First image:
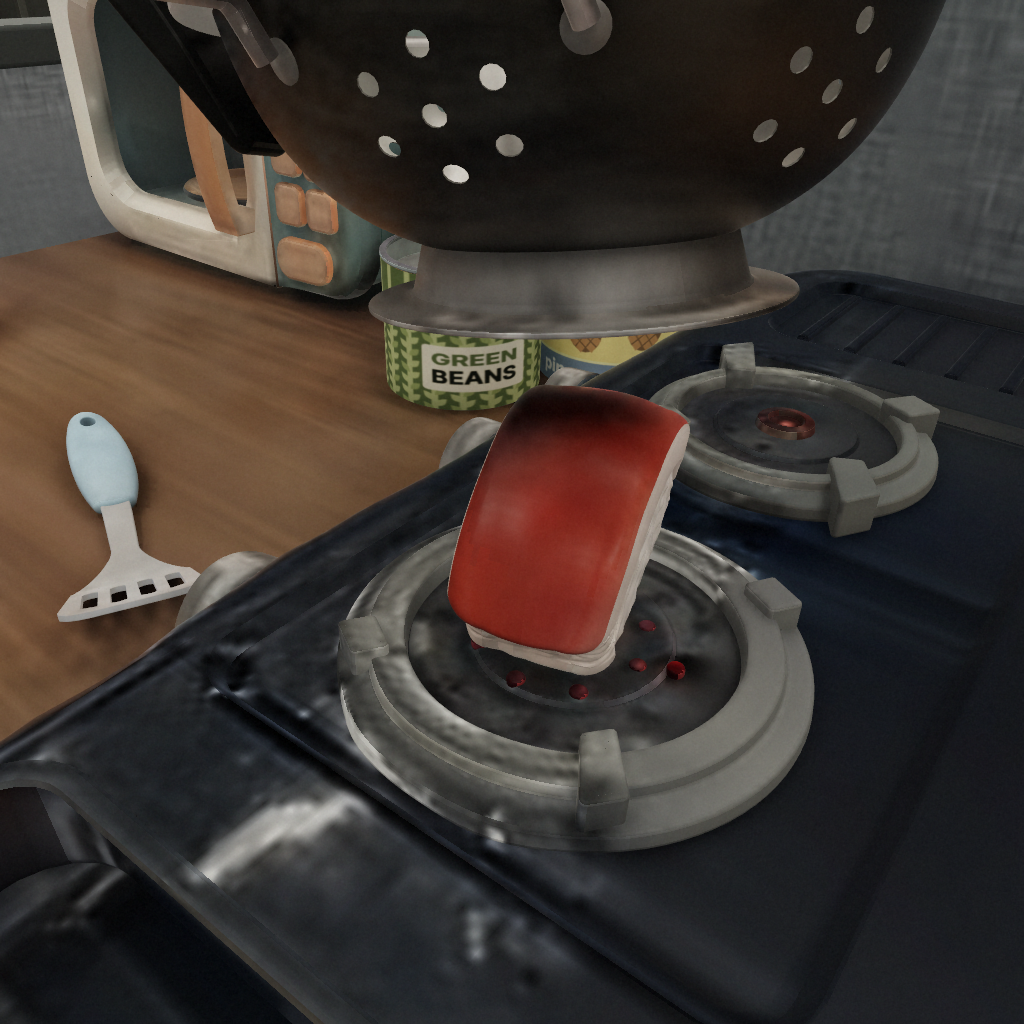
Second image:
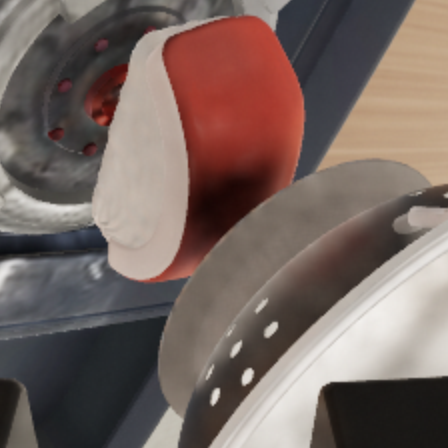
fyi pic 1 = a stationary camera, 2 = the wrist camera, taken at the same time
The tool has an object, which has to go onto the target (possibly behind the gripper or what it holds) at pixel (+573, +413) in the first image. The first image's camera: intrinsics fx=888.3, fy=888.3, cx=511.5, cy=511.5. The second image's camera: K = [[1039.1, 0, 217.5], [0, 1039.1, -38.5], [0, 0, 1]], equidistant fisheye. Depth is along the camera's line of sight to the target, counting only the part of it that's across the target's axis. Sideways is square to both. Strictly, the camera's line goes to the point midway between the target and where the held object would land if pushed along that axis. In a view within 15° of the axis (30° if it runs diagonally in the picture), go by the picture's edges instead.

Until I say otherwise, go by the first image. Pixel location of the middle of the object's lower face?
(579, 296)

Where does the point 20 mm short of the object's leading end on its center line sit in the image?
(576, 146)

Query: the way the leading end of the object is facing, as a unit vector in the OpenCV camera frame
[0.06, 0.92, 0.38]

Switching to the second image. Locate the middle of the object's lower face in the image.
(308, 302)

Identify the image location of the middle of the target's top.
(237, 215)

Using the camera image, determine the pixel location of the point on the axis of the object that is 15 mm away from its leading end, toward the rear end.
(358, 354)

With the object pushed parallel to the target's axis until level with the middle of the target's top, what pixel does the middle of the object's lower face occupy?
(237, 229)

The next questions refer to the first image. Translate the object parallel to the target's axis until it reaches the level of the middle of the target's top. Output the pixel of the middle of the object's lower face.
(571, 424)

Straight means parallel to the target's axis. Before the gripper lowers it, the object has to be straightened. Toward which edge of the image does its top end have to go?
Right

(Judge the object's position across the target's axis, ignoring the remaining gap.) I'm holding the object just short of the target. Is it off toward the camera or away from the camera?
It's off toward the camera.

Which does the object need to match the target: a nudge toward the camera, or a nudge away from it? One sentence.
It needs a nudge away from the camera.

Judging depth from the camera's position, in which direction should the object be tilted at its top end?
Toward the camera's position

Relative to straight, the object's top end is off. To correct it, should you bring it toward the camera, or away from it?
toward
